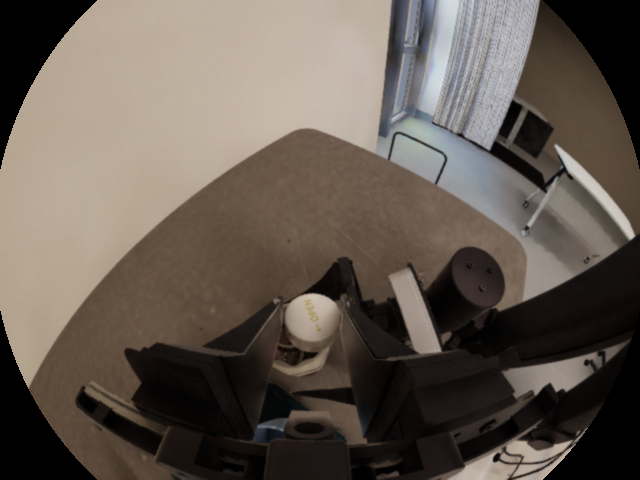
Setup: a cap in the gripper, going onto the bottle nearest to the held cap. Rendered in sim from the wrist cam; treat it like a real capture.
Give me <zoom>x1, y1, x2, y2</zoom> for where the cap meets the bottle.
<zoom>200, 250, 360, 410</zoom>
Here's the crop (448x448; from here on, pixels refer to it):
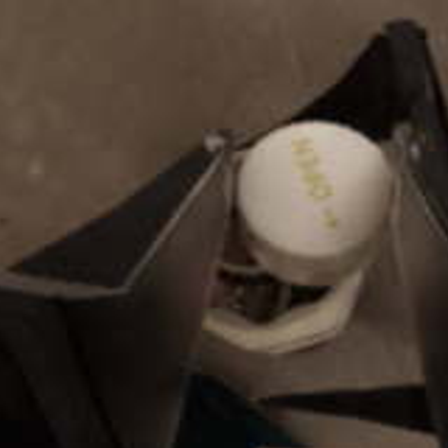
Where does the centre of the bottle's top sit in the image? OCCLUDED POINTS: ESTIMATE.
[244, 213]
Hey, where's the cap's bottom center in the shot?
[314, 219]
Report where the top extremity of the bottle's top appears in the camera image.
[247, 161]
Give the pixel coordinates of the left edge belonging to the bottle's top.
[190, 210]
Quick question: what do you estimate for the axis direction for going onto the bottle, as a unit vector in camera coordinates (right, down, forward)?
[-0.02, 0.57, 0.82]
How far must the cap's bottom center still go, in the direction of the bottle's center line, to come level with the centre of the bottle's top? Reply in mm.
Can't tell exactly from nearly end-on: about 8 to 23 mm. A side view would settle it.
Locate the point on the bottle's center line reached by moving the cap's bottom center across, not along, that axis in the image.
[237, 201]
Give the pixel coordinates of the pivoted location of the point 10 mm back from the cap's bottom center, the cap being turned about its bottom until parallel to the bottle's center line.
[313, 208]
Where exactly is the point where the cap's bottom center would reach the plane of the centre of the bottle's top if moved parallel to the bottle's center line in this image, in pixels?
[315, 229]
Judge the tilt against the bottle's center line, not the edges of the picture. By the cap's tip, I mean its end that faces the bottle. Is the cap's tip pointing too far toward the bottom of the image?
Yes
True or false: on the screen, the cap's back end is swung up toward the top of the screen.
True
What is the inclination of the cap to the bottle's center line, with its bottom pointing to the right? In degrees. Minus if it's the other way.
-0.8
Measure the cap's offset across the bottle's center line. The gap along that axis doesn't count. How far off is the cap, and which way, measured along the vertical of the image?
3.5 mm toward the bottom
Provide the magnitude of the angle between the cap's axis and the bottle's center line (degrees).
14.4°
